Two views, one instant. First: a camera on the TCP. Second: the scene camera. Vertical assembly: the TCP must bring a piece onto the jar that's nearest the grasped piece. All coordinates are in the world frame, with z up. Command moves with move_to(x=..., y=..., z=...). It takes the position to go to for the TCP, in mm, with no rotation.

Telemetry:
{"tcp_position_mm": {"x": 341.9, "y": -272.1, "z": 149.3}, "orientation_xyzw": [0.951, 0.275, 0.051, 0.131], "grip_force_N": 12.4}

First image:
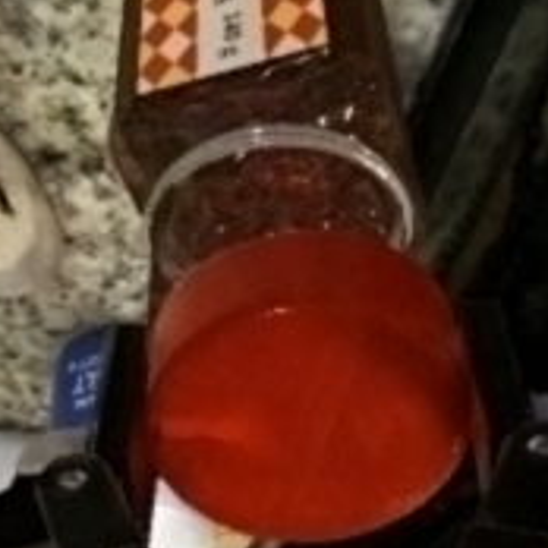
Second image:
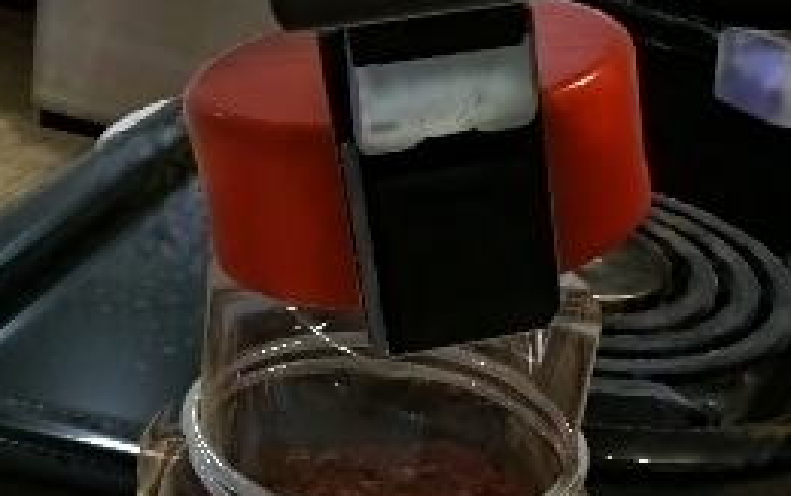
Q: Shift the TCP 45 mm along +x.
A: move_to(x=386.9, y=-272.1, z=149.3)
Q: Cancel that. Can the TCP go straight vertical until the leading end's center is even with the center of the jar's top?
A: move_to(x=341.9, y=-272.1, z=141.1)
